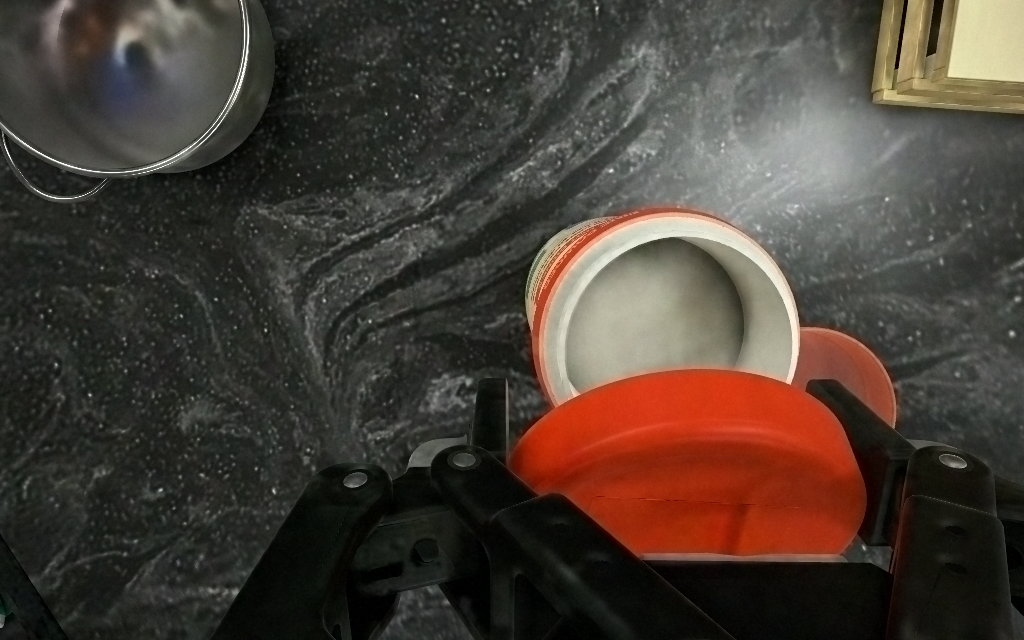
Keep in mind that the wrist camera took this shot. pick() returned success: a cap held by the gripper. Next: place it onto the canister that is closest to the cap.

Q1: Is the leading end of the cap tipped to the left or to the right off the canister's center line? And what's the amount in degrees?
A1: right, 1°
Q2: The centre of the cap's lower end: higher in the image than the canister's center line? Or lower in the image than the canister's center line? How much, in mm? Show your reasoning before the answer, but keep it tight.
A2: Leading end at [670, 481], canister at [678, 351]
Gap along the axis ≈ 32.2 mm
Pushed straight on, it lands at [640, 436]
Its miss has a component of 84.9 px toward the bottom of the picture
Scale that way ≈ 3.62 px/mm
Offset = 84.9 / 3.62 = 23.5 mm
So: lower, 23.5 mm
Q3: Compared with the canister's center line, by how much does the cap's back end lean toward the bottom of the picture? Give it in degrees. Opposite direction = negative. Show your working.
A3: Leading end at [670, 481]
10 mm back along its center line: [678, 522]
If it were straight, that would be at [682, 500]
The difference has a component of 26.0 px toward the bottom of the picture
At about 4.56 px/mm, that's 26.0 / 4.56 = 5.7 mm
Its back end leans asin(5.7 / 10) = 35° that way, so its leading end points toward the top of the picture
So: 35
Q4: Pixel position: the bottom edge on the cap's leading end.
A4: [647, 562]
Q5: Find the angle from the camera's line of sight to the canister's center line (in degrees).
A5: 18°
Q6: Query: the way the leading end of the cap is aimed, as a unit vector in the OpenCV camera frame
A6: [0.01, -0.68, 0.74]
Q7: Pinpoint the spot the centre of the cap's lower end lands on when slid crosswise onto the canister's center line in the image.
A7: [718, 378]
